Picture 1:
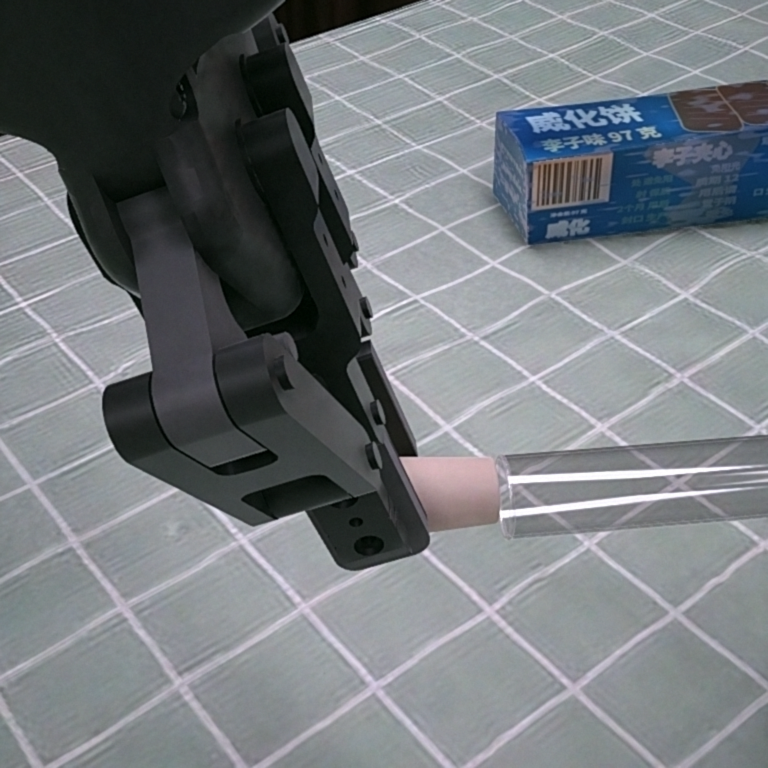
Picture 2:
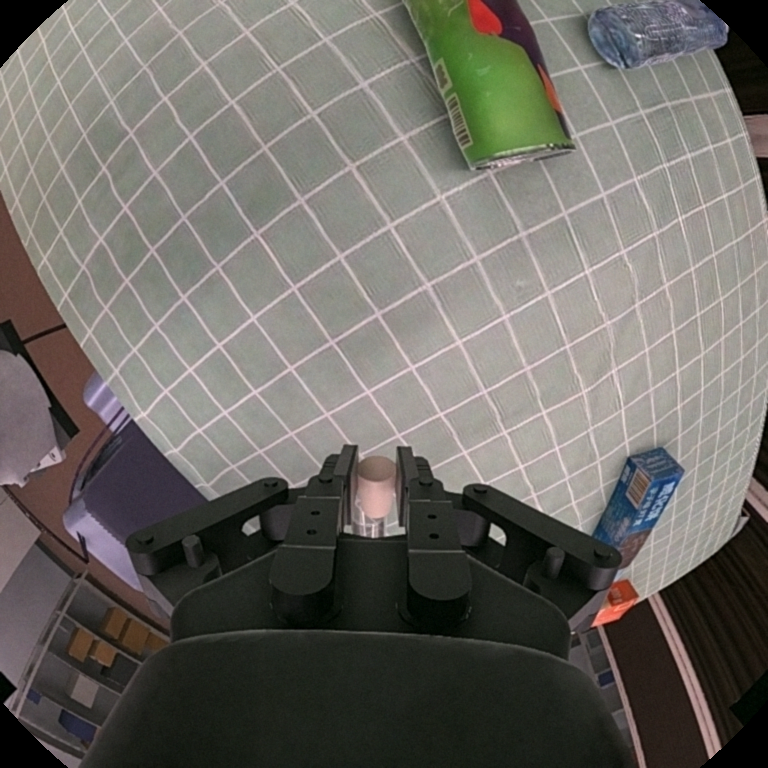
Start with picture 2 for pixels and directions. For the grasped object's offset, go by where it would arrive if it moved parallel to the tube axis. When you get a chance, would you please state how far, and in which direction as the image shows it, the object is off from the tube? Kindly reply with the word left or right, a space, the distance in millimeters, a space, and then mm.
right 4.2 mm
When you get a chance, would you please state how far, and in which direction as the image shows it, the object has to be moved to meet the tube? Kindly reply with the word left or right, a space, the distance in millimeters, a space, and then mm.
left 4.2 mm
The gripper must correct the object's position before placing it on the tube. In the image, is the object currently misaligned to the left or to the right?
To the right
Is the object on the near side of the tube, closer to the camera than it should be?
No
